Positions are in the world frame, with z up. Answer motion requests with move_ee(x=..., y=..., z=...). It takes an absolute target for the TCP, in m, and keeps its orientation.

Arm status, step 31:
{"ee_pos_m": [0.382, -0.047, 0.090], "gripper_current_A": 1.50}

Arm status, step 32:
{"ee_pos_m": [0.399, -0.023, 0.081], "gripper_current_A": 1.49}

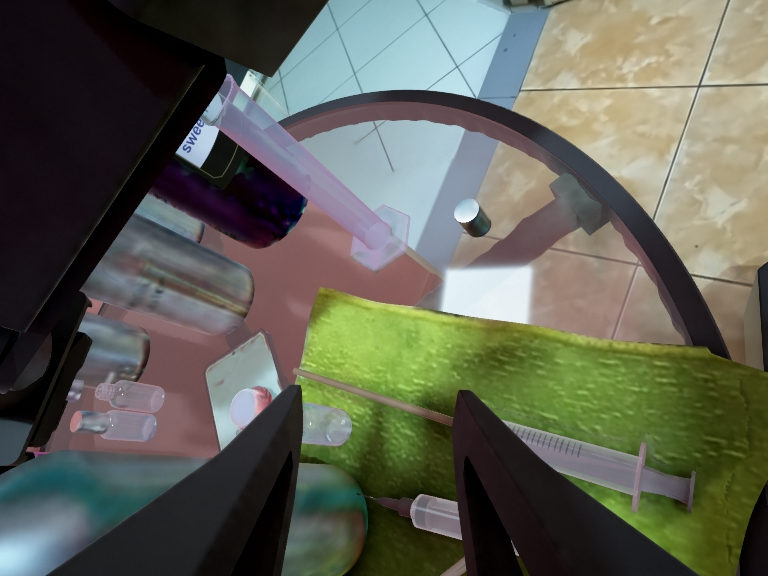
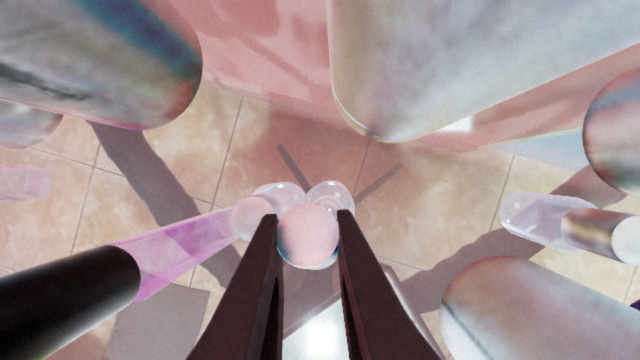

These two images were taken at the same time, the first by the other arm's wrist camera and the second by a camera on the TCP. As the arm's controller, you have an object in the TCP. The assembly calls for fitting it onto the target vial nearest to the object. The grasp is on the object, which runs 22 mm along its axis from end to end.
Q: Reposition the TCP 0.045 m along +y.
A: move_ee(x=0.399, y=0.022, z=0.081)

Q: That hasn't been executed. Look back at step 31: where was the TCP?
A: [0.382, -0.047, 0.090]
